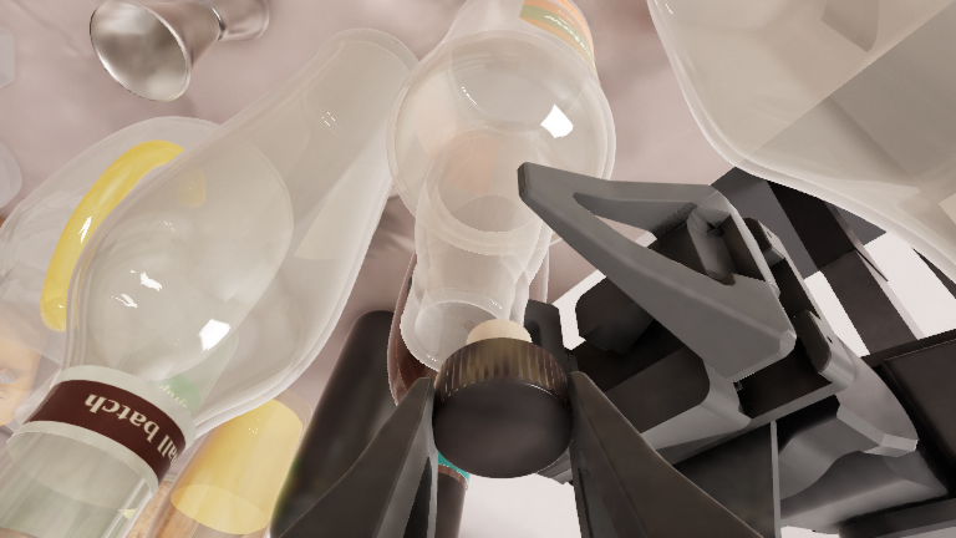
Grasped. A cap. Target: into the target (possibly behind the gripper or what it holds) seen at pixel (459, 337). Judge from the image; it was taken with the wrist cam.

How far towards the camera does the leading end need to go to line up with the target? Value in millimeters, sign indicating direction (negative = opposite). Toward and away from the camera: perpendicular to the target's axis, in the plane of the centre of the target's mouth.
-3.5
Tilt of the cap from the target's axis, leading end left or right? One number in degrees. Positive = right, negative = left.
-6
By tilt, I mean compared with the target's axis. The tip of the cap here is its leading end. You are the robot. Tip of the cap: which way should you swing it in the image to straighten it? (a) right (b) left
a
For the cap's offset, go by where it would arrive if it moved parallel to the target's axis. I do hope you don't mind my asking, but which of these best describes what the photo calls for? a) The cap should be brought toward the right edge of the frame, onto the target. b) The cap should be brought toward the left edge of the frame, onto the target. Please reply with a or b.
b
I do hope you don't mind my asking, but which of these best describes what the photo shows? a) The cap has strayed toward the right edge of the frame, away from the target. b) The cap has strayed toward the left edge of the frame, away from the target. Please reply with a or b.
a
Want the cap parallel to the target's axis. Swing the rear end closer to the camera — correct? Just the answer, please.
no
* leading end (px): (498, 342)
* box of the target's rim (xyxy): [413, 302, 506, 369]
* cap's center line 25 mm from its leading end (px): (502, 424)
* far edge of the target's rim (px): (455, 368)
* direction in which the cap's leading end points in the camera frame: [0.01, -0.52, 0.85]
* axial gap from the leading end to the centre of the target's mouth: 2.7 mm
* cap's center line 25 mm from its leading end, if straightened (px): (487, 434)
